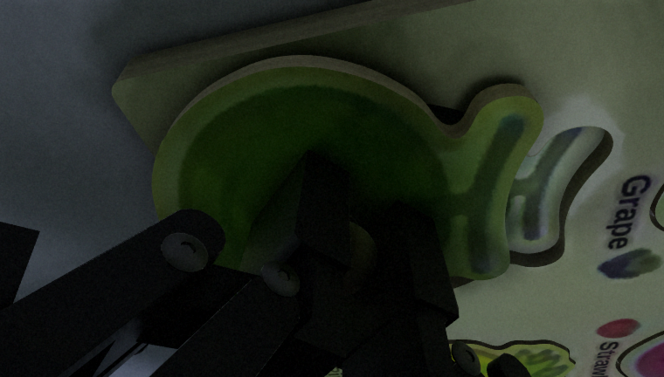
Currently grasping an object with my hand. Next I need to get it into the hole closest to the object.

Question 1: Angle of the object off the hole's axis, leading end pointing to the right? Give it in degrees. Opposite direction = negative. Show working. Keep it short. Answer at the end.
Leading end at (349, 199)
10 mm back along its center line: (350, 241)
If it were straight, that would be at (348, 247)
The difference has a component of 2.2 px to the right
At about 6.58 px/mm, that's 2.2 / 6.58 = 0.3 mm
Its rear end leans asin(0.3 / 10) = 2° that way, so its leading end points to the left
Final answer: -2
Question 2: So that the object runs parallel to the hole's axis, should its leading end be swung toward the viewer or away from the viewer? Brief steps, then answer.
Leading end at (349, 199)
10 mm back along its center line: (350, 241)
If it were straight, that would be at (348, 247)
The difference has a component of 5.4 px toward the viewer
At about 4.12 px/mm, that's 5.4 / 4.12 = 1.3 mm
Its rear end leans asin(1.3 / 10) = 7° that way, so its leading end points away from the viewer
Final answer: Toward
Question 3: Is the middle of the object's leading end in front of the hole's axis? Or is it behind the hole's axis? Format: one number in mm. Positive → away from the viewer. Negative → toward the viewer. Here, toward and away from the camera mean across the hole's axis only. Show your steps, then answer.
Leading end at (349, 199), hole at (429, 216)
Gap along the axis ≈ 5.9 mm
Pushed straight in, it lands at (350, 175)
Its miss has a component of 46.1 px toward the viewer
Scale that way ≈ 3.74 px/mm
Offset = 46.1 / 3.74 = 12.3 mm
Final answer: -12.3
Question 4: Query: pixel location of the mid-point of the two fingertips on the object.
(342, 217)
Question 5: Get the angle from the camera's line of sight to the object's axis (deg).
39 degrees
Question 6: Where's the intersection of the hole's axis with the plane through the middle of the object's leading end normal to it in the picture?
(433, 241)
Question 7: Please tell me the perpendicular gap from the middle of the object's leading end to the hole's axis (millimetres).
18.6 mm
